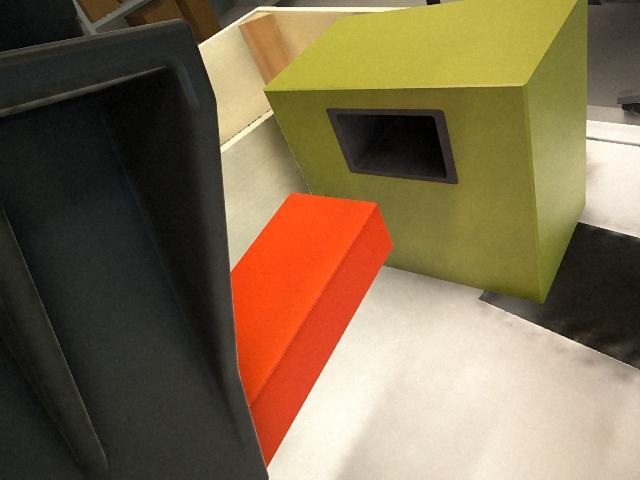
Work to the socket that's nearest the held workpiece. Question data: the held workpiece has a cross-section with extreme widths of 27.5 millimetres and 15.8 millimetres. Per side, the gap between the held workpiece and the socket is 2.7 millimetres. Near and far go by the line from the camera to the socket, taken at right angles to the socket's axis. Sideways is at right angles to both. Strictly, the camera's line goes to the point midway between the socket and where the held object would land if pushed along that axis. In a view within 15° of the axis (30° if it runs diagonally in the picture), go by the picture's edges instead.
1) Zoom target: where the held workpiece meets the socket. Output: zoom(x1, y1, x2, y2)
zoom(220, 120, 560, 460)
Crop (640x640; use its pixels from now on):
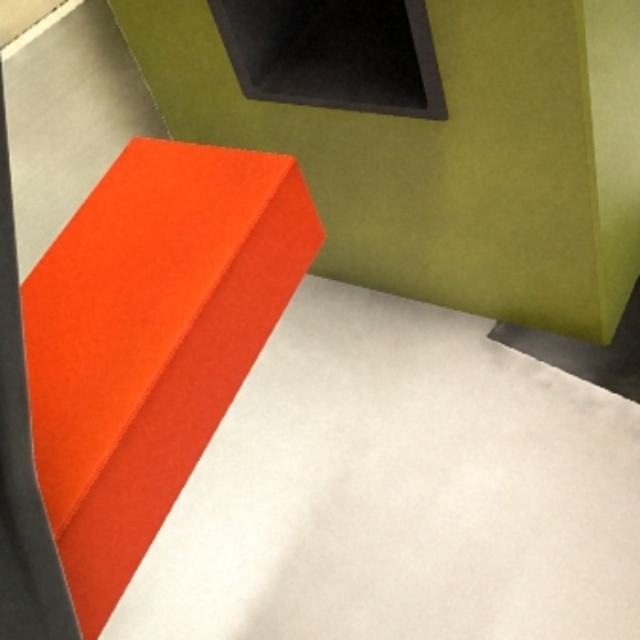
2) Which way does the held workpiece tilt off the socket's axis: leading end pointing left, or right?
Left
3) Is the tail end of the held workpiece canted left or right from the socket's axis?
Right
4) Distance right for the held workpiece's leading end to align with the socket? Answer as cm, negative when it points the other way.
-0.2
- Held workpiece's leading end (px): [228, 183]
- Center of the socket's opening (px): [320, 47]
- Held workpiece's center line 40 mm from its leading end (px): [72, 419]
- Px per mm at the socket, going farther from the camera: 4.4
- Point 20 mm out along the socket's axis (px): [257, 129]
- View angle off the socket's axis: 48°
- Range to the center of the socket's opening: 14.7 cm
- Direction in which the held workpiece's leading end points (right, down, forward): [0.49, -0.73, 0.47]
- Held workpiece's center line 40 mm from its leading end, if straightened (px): [57, 407]
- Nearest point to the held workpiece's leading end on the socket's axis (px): [218, 178]
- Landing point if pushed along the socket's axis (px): [329, 52]
